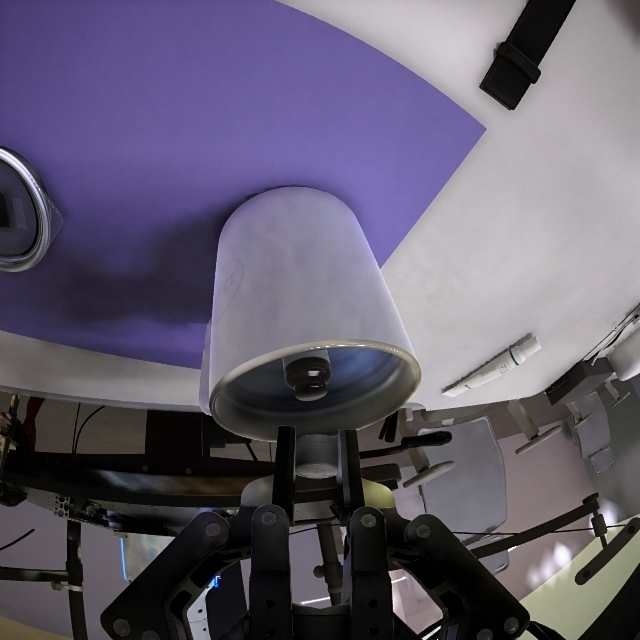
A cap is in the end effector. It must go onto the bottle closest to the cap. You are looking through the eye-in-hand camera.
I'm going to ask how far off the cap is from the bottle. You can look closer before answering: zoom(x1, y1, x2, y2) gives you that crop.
zoom(240, 380, 370, 510)
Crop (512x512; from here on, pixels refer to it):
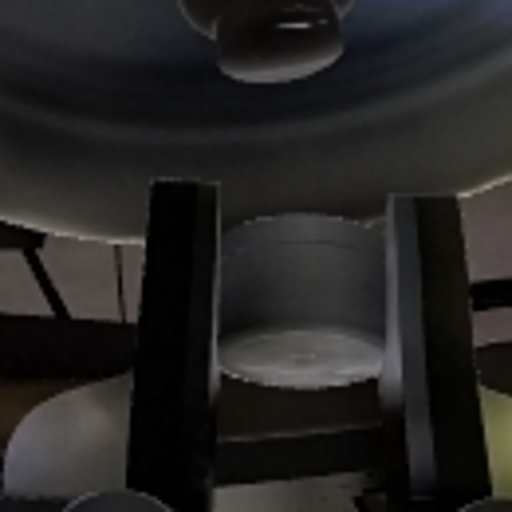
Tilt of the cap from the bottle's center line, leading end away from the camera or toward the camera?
away
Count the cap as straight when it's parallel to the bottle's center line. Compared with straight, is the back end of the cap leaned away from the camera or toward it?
Toward the camera
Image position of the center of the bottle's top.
(281, 54)
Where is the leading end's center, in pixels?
(303, 253)
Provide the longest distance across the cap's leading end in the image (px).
185 px
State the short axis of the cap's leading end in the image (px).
76 px
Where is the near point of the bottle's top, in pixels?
(276, 25)
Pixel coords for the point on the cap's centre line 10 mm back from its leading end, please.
(302, 332)
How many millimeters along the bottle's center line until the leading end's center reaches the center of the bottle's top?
26.4 mm
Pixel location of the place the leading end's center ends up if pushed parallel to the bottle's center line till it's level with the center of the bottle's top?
(269, 54)
